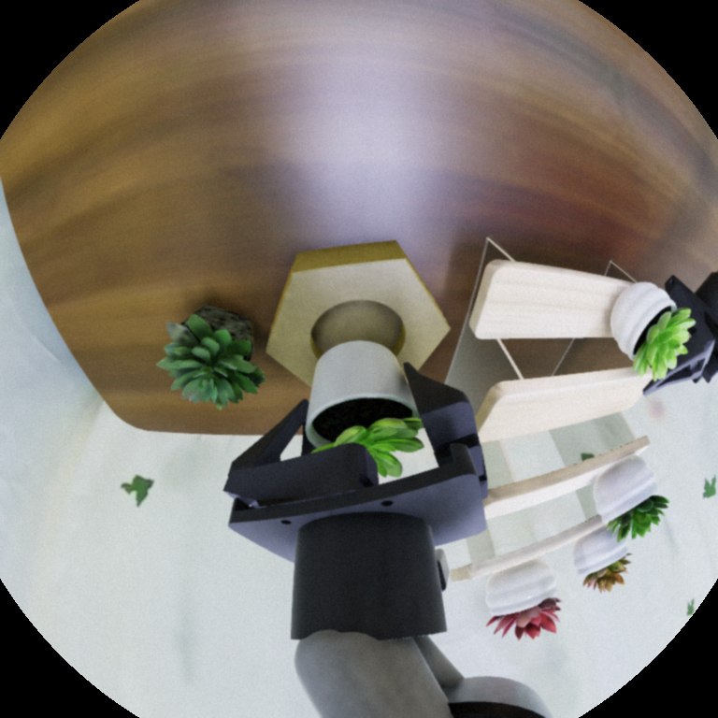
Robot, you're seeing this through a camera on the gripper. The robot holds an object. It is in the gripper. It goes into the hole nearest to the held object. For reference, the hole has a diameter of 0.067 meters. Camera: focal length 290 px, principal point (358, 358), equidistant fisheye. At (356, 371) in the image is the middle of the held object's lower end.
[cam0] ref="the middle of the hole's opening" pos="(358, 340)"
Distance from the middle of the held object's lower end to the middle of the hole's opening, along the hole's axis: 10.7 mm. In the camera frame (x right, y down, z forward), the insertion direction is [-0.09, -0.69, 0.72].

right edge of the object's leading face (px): (397, 365)
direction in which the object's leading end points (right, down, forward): [-0.09, -0.69, 0.72]
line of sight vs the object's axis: 46°
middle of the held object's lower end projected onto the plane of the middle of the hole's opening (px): (355, 360)

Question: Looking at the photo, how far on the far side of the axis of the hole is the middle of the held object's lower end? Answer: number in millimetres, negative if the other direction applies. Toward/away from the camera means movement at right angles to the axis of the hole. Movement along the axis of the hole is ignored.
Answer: 19

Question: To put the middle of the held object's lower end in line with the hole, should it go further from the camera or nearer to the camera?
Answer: nearer
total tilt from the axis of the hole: 0°
